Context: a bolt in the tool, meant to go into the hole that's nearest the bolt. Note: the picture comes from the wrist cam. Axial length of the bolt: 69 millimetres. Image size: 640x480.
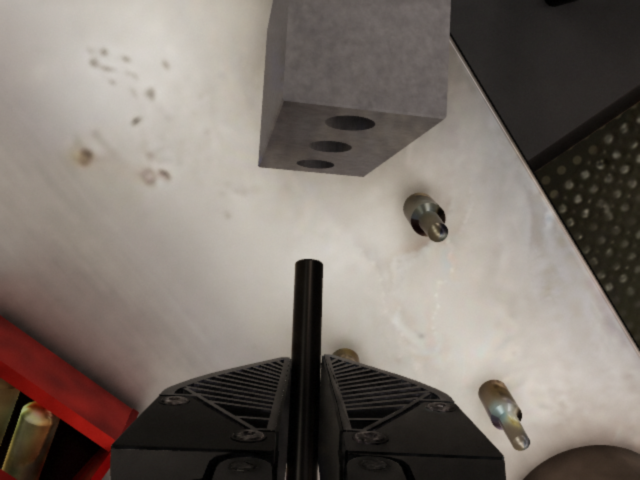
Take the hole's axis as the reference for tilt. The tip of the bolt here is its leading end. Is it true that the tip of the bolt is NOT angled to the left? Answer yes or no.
no
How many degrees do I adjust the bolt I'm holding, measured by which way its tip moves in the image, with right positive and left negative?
2°
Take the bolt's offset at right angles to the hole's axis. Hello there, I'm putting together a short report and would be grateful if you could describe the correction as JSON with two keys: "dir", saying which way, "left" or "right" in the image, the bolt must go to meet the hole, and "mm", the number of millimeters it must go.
{"dir": "right", "mm": 4}
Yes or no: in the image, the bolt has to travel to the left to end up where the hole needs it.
No
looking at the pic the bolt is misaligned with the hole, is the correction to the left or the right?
to the right
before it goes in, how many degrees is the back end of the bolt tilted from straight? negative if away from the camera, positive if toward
+13°
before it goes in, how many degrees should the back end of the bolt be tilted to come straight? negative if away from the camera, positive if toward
-13°
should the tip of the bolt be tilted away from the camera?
no
